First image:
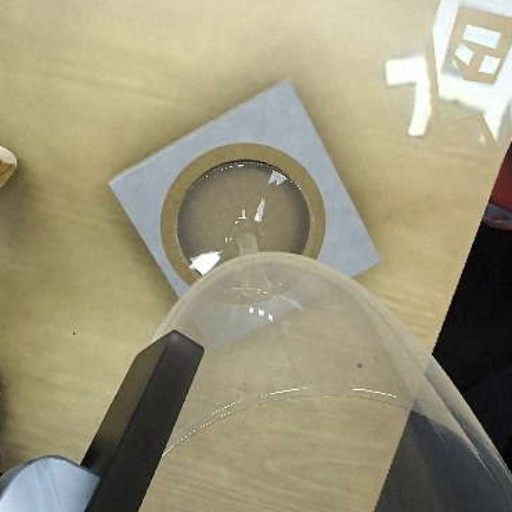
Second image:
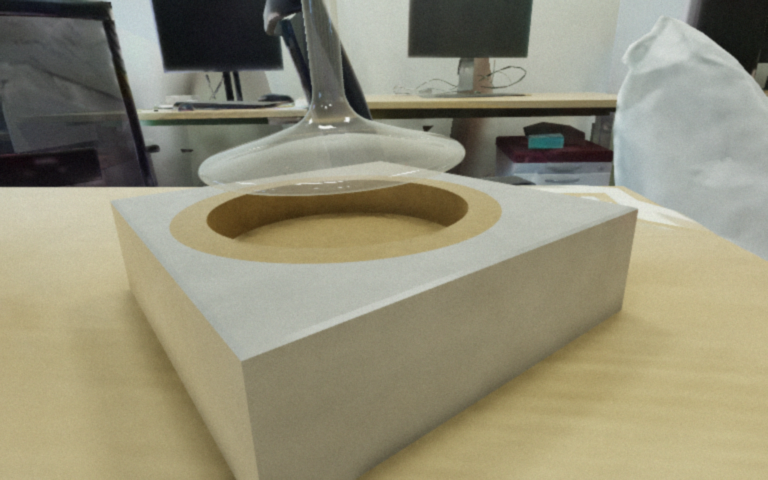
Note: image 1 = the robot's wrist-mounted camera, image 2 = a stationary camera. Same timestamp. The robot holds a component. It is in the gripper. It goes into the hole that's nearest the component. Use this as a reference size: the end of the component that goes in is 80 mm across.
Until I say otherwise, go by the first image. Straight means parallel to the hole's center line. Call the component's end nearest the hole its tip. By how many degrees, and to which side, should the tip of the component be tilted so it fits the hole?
2.3° to the left
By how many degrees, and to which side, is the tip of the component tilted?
2.3° to the right
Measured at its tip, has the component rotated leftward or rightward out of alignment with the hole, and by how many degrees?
Rightward, 2.3°
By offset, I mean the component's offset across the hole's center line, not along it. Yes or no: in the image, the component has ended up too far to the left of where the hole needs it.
Yes
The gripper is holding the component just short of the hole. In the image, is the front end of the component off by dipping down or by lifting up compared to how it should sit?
up
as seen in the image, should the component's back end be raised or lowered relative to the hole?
it should be raised.
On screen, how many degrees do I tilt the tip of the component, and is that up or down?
3.4°, down
